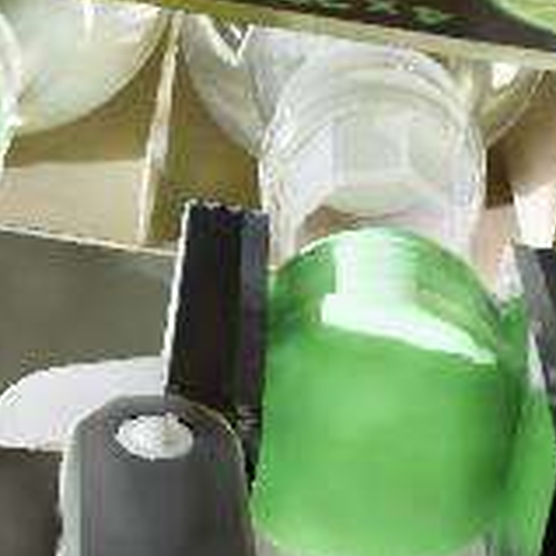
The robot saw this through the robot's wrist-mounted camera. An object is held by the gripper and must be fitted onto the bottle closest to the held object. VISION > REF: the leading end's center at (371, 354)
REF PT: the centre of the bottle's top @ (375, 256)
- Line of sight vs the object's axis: 26 degrees
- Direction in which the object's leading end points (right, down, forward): [-0.11, -0.21, 0.97]
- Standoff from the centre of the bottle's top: 15 mm
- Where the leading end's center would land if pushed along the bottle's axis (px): (369, 275)
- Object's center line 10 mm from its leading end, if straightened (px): (373, 415)
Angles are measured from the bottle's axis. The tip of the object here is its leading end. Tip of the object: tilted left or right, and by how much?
Left by 2°
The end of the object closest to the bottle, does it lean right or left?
It leans left.
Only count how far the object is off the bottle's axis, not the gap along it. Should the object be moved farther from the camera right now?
No
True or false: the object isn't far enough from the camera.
False
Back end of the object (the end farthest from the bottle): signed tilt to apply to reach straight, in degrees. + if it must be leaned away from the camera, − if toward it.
5°
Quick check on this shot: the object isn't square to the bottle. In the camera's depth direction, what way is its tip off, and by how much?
Away from the camera, 5°
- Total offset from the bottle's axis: 2 mm
